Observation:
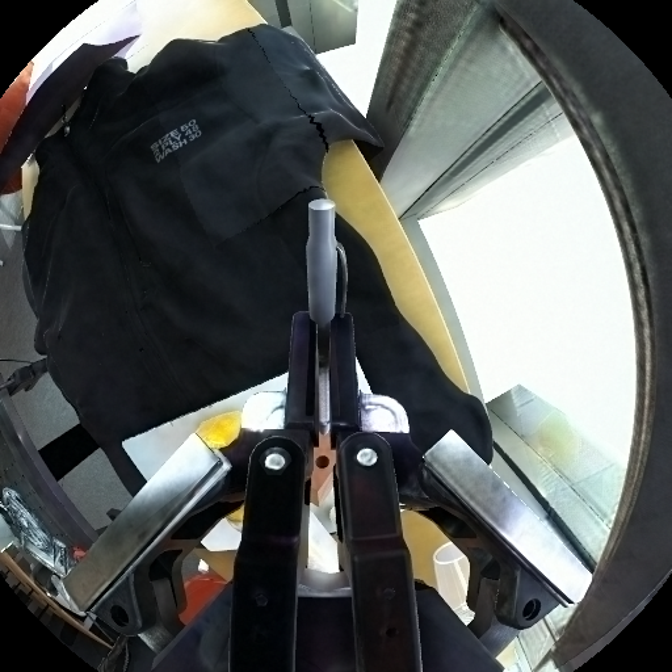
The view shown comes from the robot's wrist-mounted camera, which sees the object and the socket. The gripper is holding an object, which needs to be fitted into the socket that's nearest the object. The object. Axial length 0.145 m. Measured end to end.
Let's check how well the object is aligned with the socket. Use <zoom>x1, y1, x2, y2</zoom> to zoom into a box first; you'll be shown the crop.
<zoom>240, 380, 380, 520</zoom>
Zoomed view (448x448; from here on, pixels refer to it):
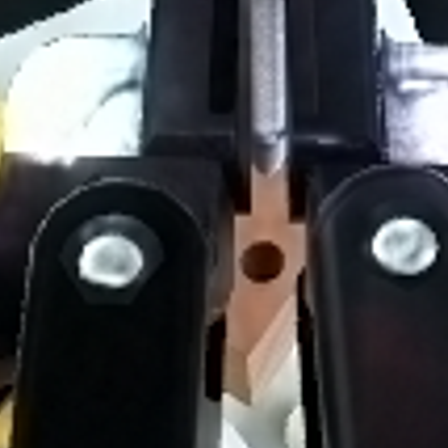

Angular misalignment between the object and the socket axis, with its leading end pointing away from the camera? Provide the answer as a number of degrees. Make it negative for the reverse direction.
11

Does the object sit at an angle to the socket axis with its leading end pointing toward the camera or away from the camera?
Away

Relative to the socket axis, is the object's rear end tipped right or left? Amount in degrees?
0°

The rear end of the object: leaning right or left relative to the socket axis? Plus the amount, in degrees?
0°

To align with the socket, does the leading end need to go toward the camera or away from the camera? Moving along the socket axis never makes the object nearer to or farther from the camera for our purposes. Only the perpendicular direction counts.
Toward

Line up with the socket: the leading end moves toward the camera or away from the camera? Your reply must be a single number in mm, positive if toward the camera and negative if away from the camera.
14

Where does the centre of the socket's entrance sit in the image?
(262, 261)

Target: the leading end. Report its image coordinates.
(267, 172)

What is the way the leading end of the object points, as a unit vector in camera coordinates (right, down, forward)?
[-0.03, 0.62, 0.78]

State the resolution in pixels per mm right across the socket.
5.0

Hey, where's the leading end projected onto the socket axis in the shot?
(261, 233)

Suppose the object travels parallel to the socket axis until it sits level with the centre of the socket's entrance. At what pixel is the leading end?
(268, 203)
